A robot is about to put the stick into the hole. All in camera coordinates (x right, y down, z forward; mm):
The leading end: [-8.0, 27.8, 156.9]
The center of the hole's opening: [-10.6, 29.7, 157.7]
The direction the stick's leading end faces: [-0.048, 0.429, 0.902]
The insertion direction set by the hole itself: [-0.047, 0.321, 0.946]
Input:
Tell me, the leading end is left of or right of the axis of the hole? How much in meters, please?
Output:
0.0025 m right

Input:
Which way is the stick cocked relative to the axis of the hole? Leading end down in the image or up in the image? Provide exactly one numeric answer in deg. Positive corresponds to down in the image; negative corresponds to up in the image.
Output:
+7

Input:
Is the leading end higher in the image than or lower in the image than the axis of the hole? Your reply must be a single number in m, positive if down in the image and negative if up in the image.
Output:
-0.0016
